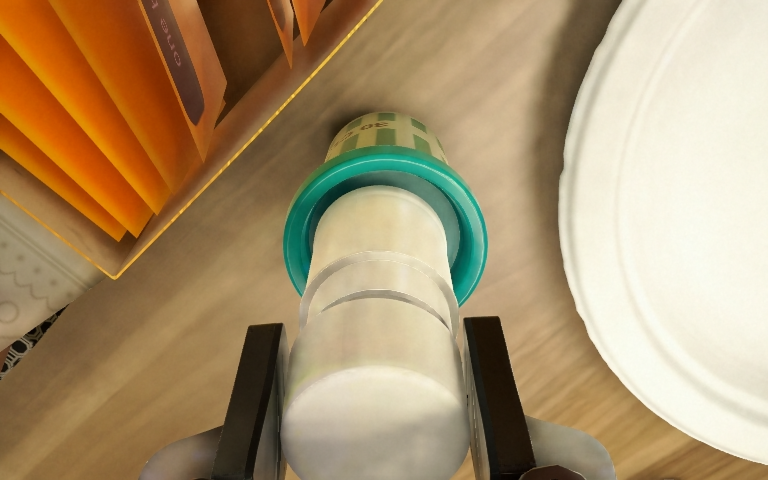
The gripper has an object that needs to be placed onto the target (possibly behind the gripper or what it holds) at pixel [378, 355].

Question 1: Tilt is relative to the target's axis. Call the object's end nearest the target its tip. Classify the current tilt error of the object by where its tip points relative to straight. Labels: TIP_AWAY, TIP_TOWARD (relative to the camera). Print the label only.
TIP_TOWARD
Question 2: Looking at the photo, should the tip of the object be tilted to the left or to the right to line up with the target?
To the right.
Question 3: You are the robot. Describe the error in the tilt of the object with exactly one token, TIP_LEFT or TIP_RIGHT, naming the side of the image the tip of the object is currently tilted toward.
TIP_LEFT
